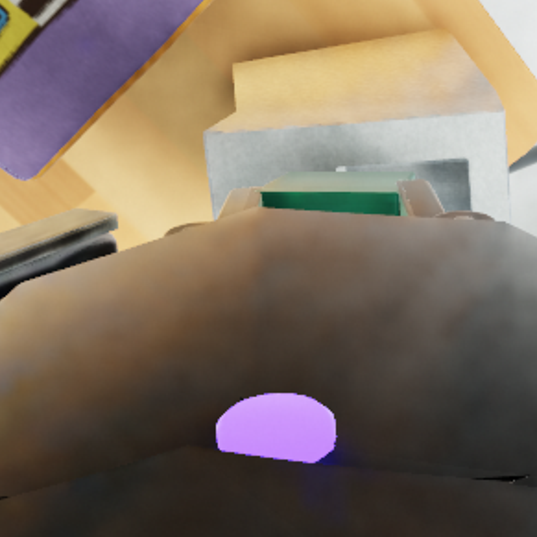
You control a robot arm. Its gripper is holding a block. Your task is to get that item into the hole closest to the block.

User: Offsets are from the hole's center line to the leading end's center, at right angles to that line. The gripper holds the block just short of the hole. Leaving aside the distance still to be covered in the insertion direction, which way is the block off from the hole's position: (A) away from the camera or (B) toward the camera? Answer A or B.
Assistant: A
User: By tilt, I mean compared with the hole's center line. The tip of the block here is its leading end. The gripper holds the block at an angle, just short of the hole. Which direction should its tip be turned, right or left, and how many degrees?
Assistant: Left, 5 degrees
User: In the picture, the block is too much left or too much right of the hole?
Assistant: Too much left
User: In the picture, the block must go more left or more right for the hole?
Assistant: More right
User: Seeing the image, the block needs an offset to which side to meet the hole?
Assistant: The right
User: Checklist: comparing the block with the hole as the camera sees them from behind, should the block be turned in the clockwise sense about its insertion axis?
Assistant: No
